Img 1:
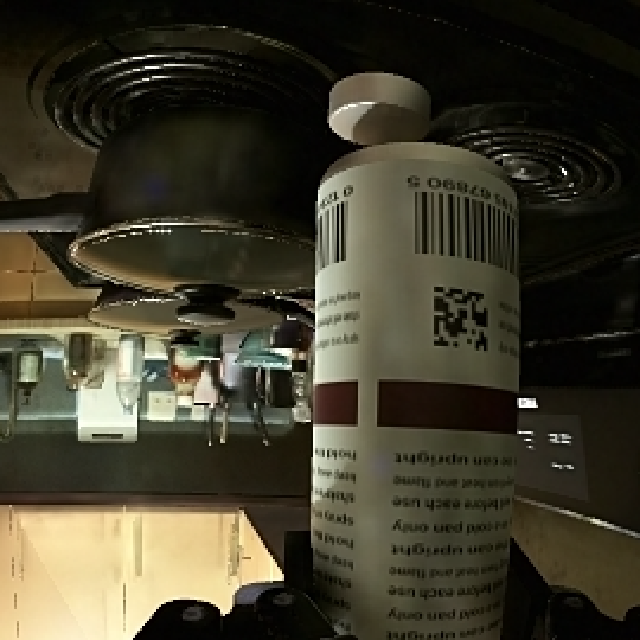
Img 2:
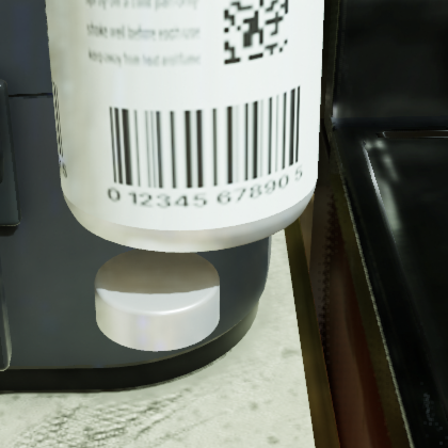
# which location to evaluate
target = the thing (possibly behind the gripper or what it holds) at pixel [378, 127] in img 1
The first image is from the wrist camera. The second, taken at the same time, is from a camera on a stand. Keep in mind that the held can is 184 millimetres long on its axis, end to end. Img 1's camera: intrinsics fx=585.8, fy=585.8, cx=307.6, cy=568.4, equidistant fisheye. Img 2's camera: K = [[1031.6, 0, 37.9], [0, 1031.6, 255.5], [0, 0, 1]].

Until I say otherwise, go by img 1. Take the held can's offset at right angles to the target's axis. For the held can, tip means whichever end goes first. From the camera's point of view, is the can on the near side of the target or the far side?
The far side.

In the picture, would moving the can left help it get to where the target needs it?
Yes

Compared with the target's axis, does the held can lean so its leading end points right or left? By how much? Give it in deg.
left, 2.8°

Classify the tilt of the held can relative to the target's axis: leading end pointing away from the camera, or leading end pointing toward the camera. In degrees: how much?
away, 0.1°

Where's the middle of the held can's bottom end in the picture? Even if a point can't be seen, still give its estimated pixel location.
(417, 181)

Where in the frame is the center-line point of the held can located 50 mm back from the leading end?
(417, 356)

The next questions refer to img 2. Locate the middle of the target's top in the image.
(156, 276)

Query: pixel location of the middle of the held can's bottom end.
(187, 198)

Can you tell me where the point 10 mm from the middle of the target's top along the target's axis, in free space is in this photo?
(155, 235)

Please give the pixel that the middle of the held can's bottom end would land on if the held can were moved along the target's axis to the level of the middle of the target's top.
(187, 244)

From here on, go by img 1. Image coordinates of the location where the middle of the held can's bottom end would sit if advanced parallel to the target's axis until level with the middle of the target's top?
(418, 146)
